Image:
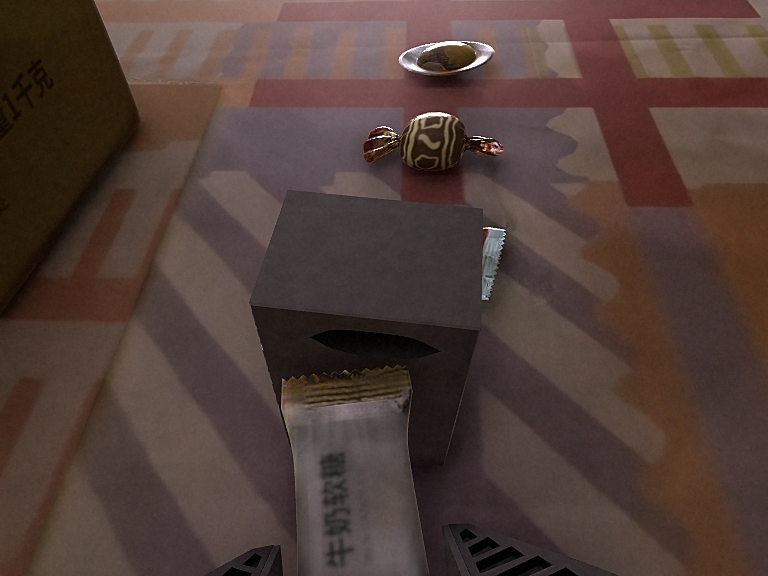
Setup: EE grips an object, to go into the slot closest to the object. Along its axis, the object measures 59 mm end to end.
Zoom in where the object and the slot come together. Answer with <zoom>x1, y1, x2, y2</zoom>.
<zoom>170, 146, 600, 576</zoom>
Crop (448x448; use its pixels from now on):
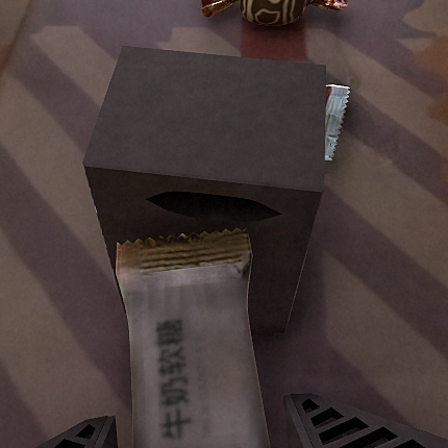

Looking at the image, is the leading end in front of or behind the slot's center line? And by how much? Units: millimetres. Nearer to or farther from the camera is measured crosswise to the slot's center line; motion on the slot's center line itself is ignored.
behind, 5 mm

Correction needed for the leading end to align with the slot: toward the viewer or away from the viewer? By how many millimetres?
toward, 5 mm

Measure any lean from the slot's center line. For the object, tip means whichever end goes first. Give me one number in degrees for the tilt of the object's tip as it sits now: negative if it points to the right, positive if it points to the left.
+14°

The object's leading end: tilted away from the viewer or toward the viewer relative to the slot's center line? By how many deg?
toward, 1°

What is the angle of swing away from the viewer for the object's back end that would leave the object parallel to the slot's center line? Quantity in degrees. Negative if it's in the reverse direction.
-1

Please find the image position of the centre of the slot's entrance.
(213, 207)

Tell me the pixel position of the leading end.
(182, 233)

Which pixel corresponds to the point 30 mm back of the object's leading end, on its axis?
(198, 399)

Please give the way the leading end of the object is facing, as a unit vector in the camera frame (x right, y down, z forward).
[-0.13, -0.80, 0.58]

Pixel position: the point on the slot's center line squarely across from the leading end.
(210, 226)

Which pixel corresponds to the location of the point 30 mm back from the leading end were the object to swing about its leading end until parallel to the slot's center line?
(151, 396)

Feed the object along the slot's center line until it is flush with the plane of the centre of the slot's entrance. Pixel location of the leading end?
(186, 215)
